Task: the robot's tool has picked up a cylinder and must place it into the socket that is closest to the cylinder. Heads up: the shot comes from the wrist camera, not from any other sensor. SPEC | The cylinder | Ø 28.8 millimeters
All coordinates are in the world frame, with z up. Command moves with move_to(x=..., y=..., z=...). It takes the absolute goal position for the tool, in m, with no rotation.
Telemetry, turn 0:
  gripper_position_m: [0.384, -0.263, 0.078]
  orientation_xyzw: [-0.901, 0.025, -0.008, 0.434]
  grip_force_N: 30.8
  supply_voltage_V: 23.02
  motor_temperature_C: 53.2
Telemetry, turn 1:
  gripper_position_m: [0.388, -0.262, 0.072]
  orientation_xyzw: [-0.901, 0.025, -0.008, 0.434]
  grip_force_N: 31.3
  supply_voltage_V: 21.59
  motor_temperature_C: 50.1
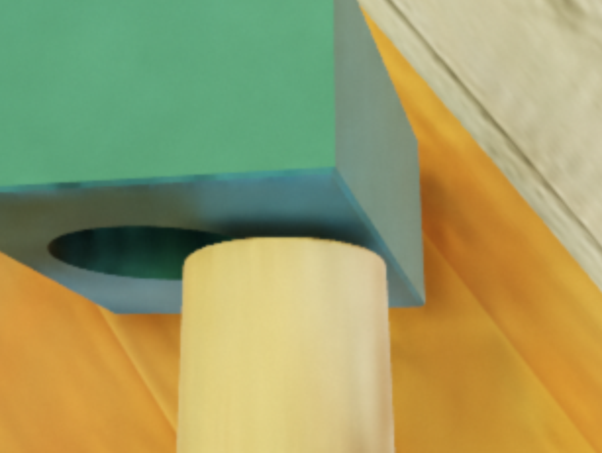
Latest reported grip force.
31.3 N
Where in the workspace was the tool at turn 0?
[0.384, -0.263, 0.078]
